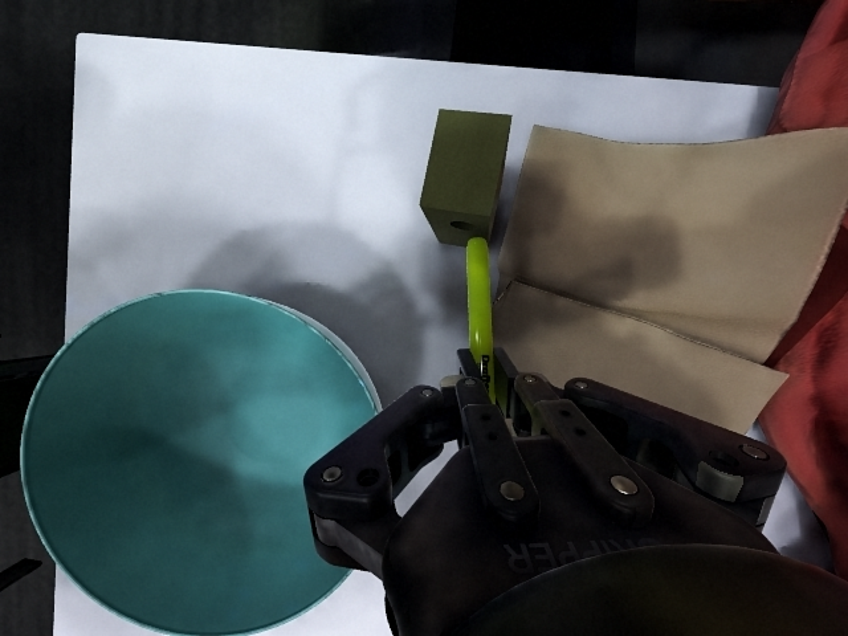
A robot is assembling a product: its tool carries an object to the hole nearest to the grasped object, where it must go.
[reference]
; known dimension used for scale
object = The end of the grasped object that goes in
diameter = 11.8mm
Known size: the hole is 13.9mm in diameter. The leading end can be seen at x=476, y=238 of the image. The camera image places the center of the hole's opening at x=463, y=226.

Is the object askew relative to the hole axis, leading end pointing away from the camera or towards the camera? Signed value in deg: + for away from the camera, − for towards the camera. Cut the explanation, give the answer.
0
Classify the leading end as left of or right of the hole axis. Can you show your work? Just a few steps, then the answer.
Leading end at x=476, y=238, hole at x=463, y=226
Gap along the axis ≈ 3.6 mm
Pushed straight in, it lands at x=478, y=232
Its miss has a component of 15.8 px right
Scale that way ≈ 1.91 px/mm
Offset = 15.8 / 1.91 = 8.3 mm
Answer: Right
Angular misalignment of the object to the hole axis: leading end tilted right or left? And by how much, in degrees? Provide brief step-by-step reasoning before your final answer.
Leading end at x=476, y=238
50 mm back along its center line: x=480, y=332
If it were straight, that would be at x=457, y=330
The difference has a component of 23.8 px right
At about 1.88 px/mm, that's 23.8 / 1.88 = 12.7 mm
Its tail end leans asin(12.7 / 50) = 15° that way, so its leading end points left
Answer: 15° left
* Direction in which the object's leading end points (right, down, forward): [-0.05, -1.00, 0.00]
